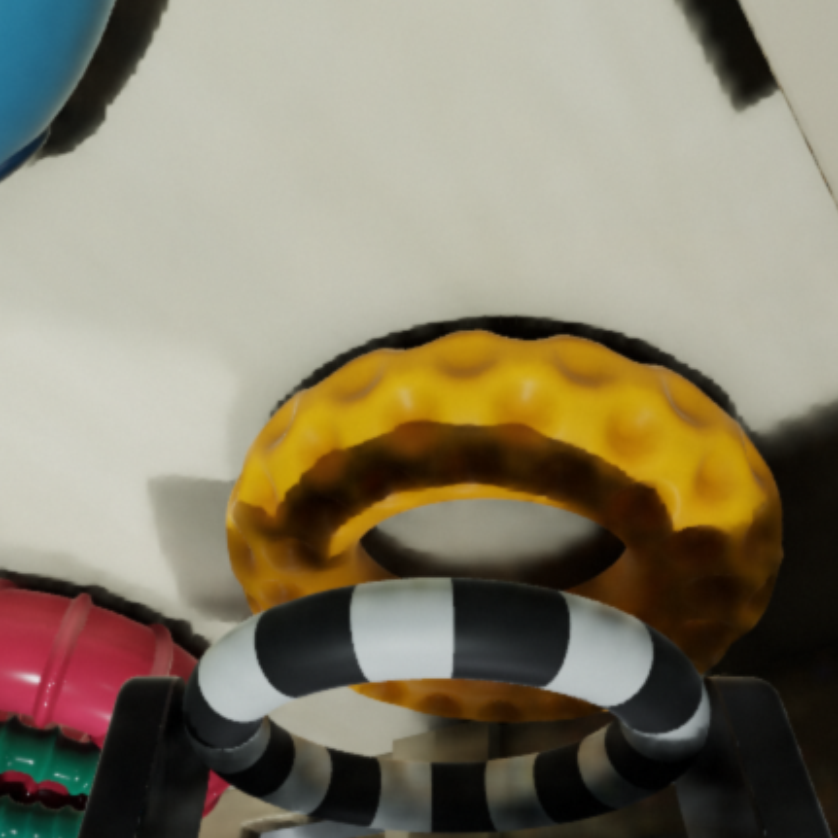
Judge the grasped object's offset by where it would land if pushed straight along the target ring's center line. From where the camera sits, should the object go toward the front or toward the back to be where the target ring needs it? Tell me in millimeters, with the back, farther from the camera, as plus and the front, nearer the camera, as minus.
+21.0 mm

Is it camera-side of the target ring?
Yes.

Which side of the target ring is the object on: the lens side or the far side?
the lens side

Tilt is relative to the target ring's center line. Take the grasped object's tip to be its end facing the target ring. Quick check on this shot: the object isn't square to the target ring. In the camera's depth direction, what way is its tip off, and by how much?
Toward the camera, 5°

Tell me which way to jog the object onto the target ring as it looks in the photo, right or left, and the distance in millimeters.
Right, 6.8 millimeters

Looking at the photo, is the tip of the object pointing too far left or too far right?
It's pointing too far left.

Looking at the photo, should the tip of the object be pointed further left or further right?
It should be pointed further right.
